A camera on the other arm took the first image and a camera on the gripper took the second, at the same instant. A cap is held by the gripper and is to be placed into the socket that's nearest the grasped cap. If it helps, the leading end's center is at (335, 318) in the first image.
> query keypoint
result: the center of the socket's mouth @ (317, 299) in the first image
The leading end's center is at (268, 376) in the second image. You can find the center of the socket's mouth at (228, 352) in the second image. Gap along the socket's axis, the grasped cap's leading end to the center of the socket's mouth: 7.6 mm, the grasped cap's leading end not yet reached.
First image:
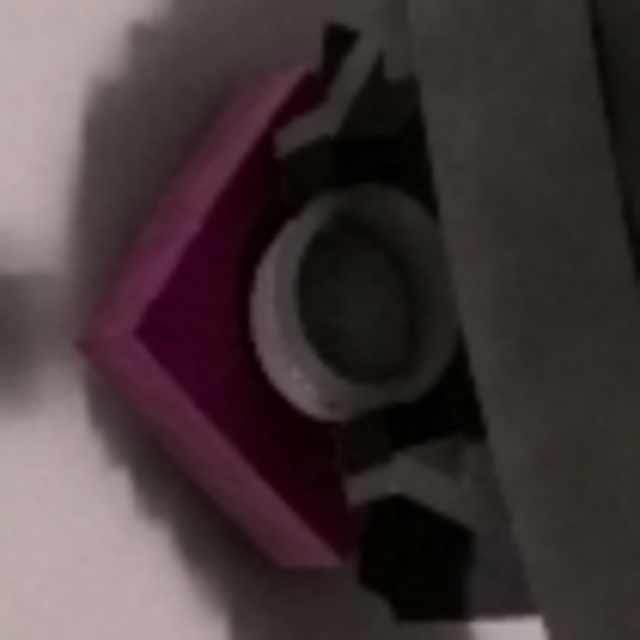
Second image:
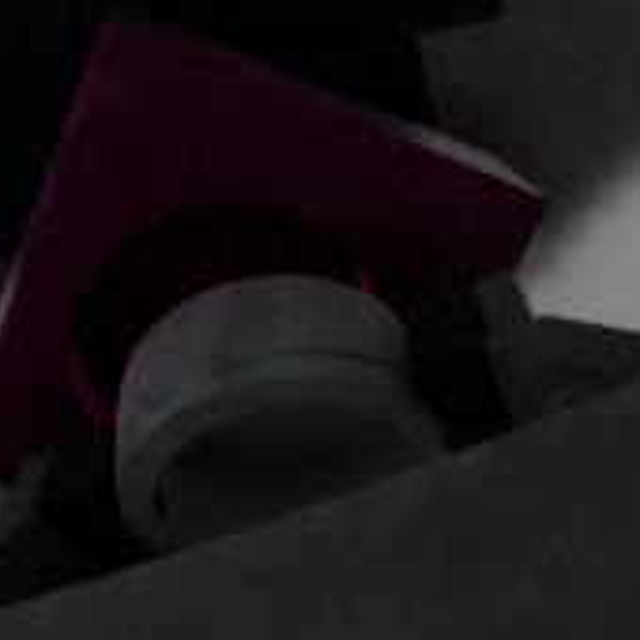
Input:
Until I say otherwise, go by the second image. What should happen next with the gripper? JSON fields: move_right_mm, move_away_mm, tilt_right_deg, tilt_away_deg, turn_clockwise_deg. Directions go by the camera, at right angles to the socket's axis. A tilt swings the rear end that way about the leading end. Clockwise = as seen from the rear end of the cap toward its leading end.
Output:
{"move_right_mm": -4.2, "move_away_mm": -1.2, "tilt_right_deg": 6, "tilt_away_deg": -18, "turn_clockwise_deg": 0}
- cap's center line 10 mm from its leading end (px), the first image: (354, 306)
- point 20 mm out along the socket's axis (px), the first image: (380, 288)
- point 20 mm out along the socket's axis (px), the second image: (249, 426)
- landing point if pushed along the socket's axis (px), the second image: (260, 350)
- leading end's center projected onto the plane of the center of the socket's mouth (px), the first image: (312, 322)

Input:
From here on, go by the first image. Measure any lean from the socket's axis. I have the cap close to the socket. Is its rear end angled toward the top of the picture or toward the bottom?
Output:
Top

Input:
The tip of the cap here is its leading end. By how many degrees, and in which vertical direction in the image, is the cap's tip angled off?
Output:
9° down

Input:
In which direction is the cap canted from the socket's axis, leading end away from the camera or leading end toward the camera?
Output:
away

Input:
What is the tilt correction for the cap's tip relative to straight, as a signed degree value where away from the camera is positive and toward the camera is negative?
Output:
-17°
